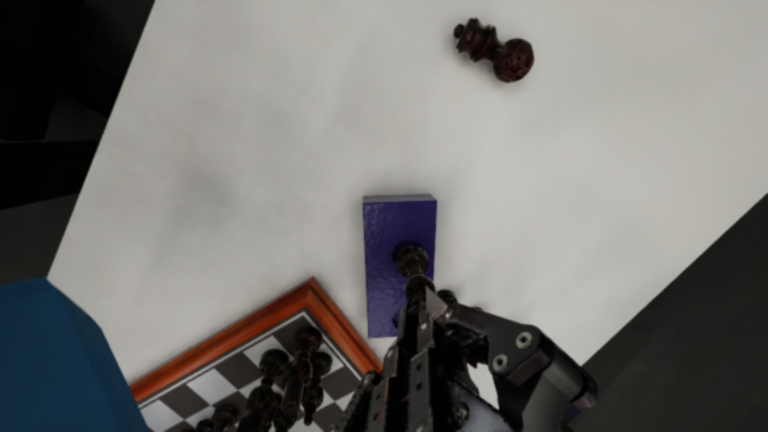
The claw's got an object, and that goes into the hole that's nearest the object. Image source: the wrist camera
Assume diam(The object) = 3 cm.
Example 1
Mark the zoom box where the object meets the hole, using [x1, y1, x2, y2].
[360, 210, 460, 310]
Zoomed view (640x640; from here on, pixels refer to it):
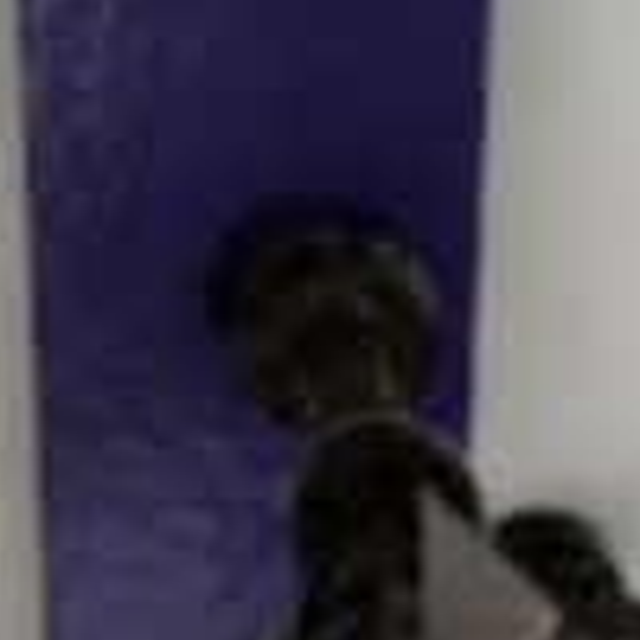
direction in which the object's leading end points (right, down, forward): [-0.03, -0.37, 0.93]
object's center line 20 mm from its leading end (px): (347, 393)
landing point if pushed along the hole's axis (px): (319, 290)
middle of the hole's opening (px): (307, 287)
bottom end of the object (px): (328, 315)
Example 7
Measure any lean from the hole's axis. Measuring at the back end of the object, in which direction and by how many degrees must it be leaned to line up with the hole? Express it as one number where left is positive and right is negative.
-3°
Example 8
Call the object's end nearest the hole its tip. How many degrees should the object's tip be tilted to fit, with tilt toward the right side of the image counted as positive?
-3°
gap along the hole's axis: 8.1 mm
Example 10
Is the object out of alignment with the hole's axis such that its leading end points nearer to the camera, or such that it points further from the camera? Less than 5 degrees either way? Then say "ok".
ok
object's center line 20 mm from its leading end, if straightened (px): (353, 384)
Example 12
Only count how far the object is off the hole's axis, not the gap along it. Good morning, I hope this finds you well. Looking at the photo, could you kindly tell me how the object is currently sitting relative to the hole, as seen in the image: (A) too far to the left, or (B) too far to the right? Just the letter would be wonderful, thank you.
B
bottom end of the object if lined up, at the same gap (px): (315, 311)
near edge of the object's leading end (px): (297, 229)
